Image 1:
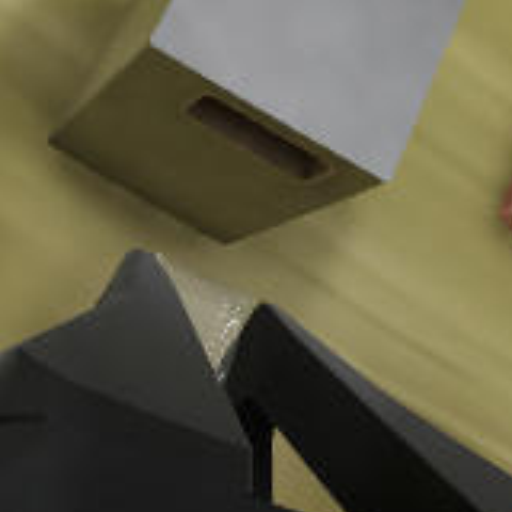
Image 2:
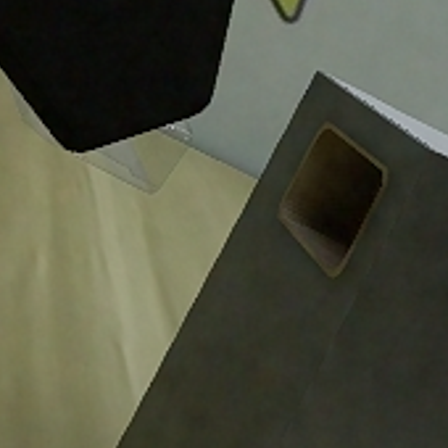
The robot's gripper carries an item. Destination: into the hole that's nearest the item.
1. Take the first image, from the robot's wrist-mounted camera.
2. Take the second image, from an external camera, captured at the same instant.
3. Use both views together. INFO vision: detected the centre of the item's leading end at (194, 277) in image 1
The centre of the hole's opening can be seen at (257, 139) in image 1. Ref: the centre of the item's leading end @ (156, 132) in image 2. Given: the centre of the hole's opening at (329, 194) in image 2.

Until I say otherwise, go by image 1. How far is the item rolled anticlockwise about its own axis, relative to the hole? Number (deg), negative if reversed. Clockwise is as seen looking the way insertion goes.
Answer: -8

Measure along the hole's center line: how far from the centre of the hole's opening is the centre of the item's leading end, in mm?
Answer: 21.0 mm

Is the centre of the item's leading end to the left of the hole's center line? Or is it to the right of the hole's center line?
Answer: Right

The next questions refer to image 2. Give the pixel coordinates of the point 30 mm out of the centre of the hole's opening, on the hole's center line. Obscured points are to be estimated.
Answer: (86, 77)

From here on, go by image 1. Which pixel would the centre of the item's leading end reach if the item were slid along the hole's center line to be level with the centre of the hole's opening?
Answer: (259, 146)

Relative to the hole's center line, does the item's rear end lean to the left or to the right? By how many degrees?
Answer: 7° right

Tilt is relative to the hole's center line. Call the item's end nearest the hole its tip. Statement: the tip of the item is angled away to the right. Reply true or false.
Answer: false

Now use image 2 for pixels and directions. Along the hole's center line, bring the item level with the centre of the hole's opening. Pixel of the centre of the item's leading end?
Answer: (325, 212)

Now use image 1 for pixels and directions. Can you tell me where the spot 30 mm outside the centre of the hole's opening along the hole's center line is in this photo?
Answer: (161, 330)

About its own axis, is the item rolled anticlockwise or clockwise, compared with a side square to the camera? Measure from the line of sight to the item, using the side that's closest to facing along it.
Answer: Clockwise

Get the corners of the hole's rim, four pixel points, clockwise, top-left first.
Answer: (181, 111), (207, 93), (335, 167), (303, 182)

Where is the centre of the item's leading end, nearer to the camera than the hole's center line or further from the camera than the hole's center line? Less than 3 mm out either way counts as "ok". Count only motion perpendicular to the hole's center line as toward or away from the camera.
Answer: ok
